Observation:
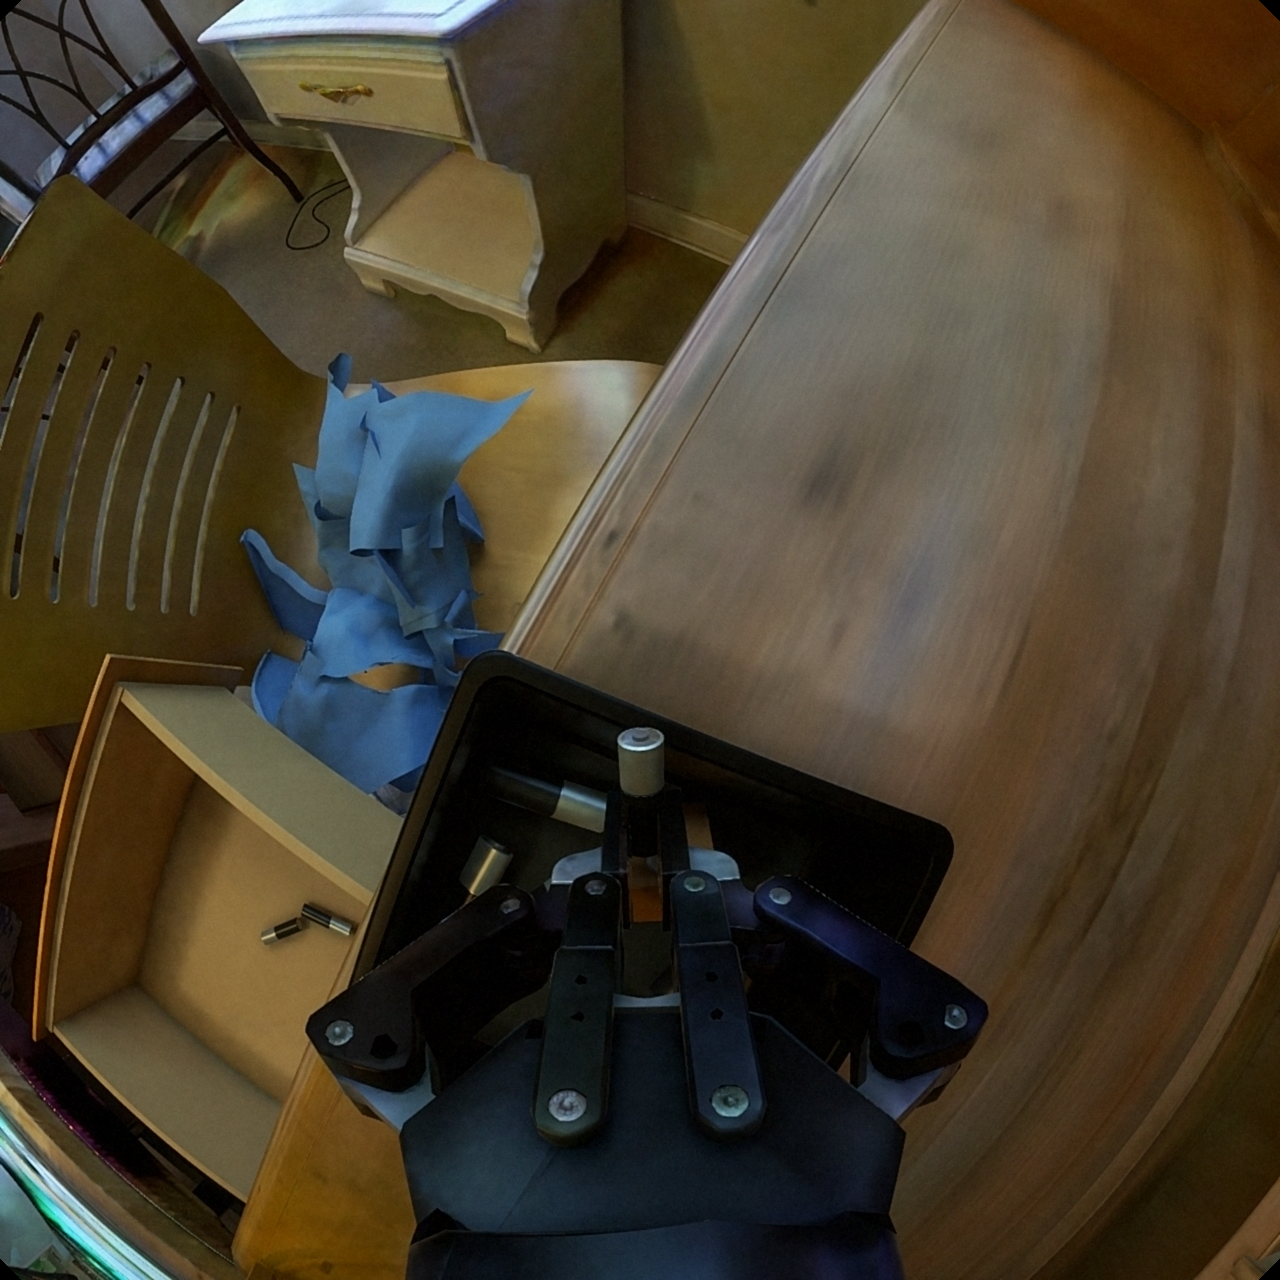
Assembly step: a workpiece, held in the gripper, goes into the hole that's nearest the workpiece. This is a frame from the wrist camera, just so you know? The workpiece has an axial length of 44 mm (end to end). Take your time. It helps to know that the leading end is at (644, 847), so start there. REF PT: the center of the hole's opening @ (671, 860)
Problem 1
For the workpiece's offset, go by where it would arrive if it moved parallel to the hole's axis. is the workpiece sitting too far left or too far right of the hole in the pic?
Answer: too far left

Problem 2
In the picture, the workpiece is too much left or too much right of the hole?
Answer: Too much left

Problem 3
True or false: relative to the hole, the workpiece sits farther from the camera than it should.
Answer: False

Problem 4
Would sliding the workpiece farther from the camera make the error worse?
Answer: No

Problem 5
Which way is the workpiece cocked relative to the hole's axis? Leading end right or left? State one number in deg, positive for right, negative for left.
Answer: 0.1

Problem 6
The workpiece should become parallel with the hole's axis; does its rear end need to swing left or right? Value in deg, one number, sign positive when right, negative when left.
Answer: 0.1

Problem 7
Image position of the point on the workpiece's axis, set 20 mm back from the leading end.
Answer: (643, 800)

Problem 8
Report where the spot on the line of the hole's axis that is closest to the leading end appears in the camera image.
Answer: (672, 839)

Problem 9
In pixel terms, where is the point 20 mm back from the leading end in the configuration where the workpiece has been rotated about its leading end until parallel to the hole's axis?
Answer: (643, 801)

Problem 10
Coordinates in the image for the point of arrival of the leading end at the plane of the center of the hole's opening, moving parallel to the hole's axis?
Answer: (645, 867)
